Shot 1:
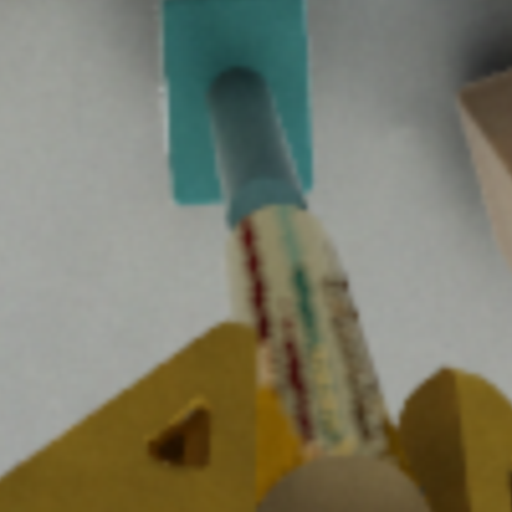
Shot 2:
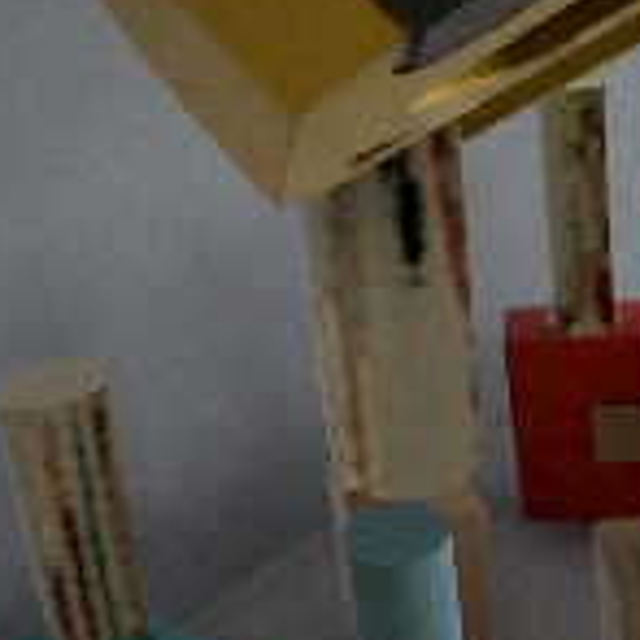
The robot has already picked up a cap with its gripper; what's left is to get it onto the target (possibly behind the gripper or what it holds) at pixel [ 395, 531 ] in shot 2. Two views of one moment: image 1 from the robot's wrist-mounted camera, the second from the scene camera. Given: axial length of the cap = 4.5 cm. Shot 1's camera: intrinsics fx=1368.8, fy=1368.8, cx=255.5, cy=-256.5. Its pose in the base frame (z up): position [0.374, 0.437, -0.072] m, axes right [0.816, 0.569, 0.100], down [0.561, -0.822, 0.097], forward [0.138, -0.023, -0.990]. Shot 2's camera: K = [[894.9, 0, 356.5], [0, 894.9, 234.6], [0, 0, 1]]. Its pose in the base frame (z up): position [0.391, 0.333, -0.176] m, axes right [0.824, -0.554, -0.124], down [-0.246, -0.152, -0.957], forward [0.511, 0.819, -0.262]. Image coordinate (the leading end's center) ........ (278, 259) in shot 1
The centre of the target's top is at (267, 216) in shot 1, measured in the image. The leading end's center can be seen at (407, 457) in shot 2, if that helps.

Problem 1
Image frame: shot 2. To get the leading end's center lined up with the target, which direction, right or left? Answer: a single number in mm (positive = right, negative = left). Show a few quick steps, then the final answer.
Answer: Leading end at (407, 457), target at (395, 531)
Gap along the axis ≈ 7.0 mm
Pushed straight on, it lands at (416, 530)
Its miss has a component of 20.5 px right
Scale that way ≈ 11.6 px/mm
Offset = 20.5 / 11.6 = 1.8 mm
Final answer: -1.8
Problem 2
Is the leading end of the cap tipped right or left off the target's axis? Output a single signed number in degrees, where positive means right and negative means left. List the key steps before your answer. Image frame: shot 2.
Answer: Leading end at (407, 457)
20 mm back along its center line: (382, 230)
If it were straight, that would be at (379, 229)
The difference has a component of 3.4 px right
At about 12.83 px/mm, that's 3.4 / 12.83 = 0.3 mm
Its tail end leans asin(0.3 / 20) = 1° that way, so its leading end points left
Final answer: -1
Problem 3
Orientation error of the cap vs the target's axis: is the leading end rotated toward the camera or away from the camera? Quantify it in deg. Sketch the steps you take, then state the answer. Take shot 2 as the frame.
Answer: Leading end at (407, 457)
20 mm back along its center line: (382, 230)
If it were straight, that would be at (379, 229)
The difference has a component of 1.1 px toward the camera
At about 3.33 px/mm, that's 1.1 / 3.33 = 0.3 mm
Its tail end leans asin(0.3 / 20) = 1° that way, so its leading end points away from the camera
Final answer: away, 1 degree
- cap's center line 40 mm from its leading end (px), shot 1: (332, 503)
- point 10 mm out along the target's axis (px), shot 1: (277, 257)
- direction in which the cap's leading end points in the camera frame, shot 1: [-0.09, -0.12, 0.99]
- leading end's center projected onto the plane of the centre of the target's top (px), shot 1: (271, 230)
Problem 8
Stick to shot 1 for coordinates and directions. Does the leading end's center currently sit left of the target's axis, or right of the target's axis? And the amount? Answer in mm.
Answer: right, 0.1 mm
